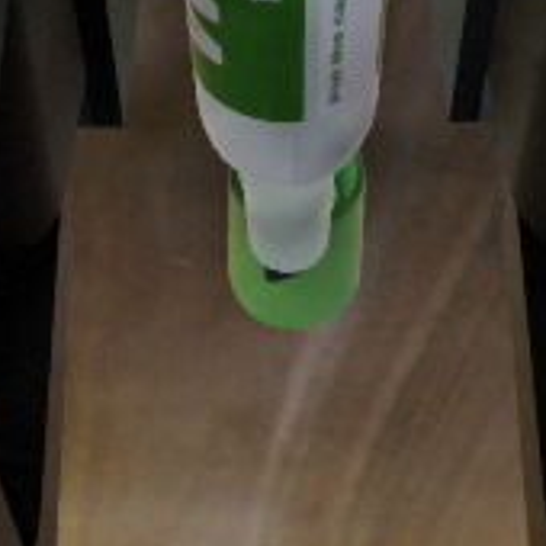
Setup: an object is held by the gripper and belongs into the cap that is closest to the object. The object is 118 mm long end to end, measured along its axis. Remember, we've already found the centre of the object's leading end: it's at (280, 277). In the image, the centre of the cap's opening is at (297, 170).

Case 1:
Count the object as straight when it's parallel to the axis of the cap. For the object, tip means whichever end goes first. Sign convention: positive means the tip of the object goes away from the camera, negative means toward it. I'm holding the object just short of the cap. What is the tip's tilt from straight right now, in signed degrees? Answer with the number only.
-4
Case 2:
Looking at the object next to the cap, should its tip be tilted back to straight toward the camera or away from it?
Its tip should be tilted back away from the camera.
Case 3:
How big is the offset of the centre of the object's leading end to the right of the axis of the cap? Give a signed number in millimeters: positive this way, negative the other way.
-2
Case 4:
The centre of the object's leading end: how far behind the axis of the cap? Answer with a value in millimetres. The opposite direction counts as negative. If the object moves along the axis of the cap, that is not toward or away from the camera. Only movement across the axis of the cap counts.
-15
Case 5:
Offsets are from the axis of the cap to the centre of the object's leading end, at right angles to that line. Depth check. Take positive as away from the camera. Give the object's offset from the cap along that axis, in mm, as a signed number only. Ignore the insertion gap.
-15
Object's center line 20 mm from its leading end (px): (278, 163)
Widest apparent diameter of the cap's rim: 117 px
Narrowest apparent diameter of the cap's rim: 99 px
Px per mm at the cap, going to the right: 8.7
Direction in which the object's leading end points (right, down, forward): [-0.04, 0.69, 0.72]
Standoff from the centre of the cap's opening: 2 mm
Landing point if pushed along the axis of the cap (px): (280, 285)
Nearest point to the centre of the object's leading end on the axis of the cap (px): (297, 160)
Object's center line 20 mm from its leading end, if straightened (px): (281, 177)
